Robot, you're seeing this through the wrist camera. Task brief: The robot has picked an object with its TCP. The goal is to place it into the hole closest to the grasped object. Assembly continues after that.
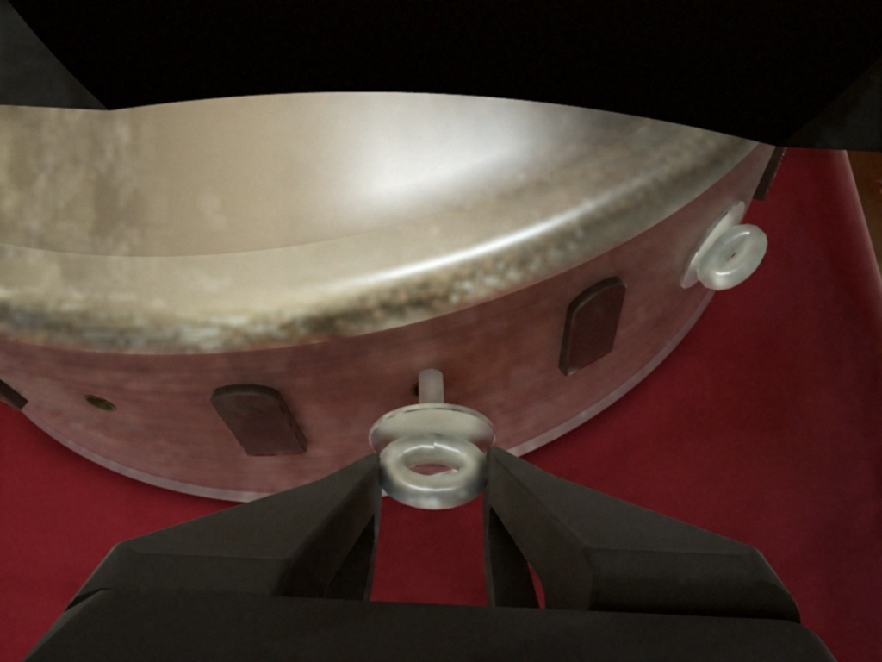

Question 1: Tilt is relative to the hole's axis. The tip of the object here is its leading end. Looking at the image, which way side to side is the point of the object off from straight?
Right
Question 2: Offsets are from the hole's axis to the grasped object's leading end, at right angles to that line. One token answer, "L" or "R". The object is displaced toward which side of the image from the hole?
R
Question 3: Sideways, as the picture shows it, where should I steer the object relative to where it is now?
Further left
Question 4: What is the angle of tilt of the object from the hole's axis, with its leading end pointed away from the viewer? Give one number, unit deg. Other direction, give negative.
3
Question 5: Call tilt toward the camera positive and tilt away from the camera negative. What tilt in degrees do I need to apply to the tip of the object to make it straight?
+3°
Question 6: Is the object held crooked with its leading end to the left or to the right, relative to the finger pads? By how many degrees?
4° left
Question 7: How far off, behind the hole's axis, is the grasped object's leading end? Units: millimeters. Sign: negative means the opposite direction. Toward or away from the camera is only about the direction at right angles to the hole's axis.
-7.8
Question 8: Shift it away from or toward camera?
Away
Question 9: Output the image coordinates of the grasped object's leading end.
[430, 375]
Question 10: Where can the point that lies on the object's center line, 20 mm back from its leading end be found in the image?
[432, 454]
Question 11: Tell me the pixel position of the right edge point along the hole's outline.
[438, 385]
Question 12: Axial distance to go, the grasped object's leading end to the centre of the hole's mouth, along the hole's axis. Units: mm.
1.3 mm
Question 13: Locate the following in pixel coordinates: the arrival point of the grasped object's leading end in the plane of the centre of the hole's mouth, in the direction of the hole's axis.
[429, 370]
